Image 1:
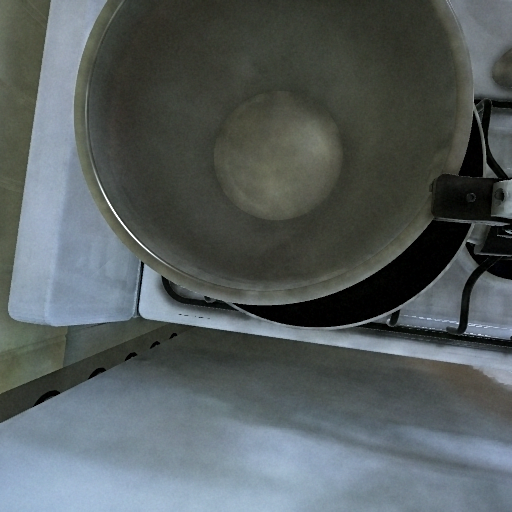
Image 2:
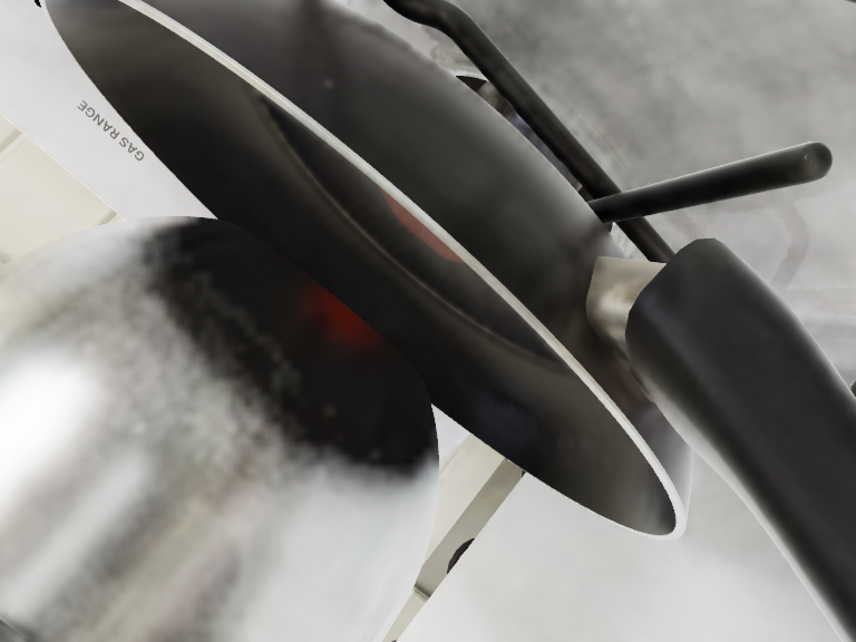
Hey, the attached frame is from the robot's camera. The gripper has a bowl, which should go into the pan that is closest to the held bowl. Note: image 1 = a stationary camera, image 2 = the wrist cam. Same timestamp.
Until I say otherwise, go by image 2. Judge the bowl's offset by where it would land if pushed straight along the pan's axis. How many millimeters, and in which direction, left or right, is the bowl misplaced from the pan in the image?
9 mm, left
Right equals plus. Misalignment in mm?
-9 mm
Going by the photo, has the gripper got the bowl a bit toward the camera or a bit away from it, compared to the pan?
A bit away from the camera, 30 mm.
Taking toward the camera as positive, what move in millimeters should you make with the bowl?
30 mm
